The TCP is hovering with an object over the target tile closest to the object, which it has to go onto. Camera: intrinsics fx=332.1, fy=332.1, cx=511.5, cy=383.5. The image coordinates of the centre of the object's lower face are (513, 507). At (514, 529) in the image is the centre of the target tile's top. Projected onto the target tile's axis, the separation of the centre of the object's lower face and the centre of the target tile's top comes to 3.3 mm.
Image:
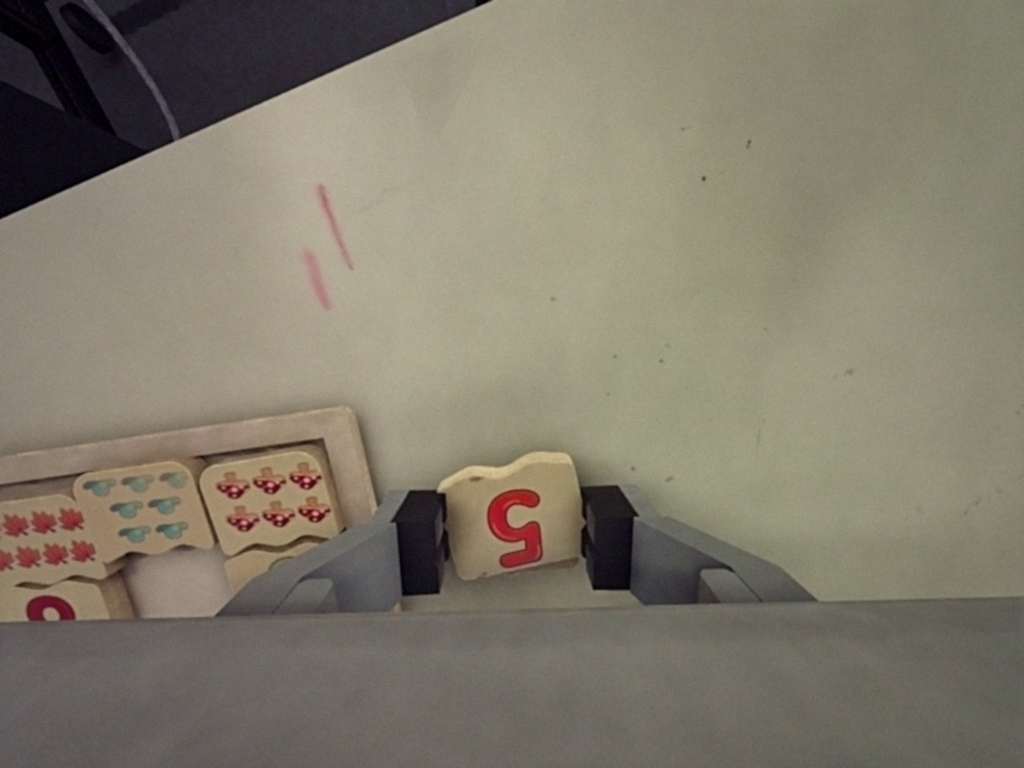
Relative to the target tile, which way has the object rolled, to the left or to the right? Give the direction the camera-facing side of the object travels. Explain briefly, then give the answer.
Across its leading end, its midline runs from (449, 521) to (578, 492)
Matched to the target tile, that would run from (447, 513) to (579, 501)
So it's rolled about 8° to the left
=> left
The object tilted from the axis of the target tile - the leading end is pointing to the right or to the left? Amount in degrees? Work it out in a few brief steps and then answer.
Leading end at (513, 507)
10 mm back along its center line: (514, 529)
If it were straight, that would be at (513, 529)
The difference has a component of 0.3 px to the right
At about 4.17 px/mm, that's 0.3 / 4.17 = 0.1 mm
Its tail end leans asin(0.1 / 10) = 1° that way, so its leading end points to the left
=> 1° left
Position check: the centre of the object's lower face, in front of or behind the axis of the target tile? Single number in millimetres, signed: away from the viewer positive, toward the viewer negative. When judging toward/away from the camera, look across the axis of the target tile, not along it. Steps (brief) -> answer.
Leading end at (513, 507), target tile at (514, 529)
Gap along the axis ≈ 3.3 mm
Pushed straight on, it lands at (513, 501)
Its miss has a component of 28.9 px toward the viewer
Scale that way ≈ 3.27 px/mm
Offset = 28.9 / 3.27 = 8.8 mm
=> -8.8
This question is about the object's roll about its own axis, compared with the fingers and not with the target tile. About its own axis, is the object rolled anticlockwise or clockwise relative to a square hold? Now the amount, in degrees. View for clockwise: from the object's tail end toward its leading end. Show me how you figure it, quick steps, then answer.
Across its leading end, its midline runs from (449, 521) to (578, 492)
Square in the fingers, that would run from (447, 508) to (579, 505)
So it's rolled about 12° anticlockwise
=> 12° anticlockwise
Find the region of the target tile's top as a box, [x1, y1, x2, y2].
[447, 480, 579, 578]
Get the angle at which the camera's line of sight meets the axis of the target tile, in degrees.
33
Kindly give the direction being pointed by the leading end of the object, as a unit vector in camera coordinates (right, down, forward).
[-0.01, -0.18, 0.98]
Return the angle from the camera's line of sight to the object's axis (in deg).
31
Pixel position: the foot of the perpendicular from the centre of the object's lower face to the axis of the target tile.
(514, 537)
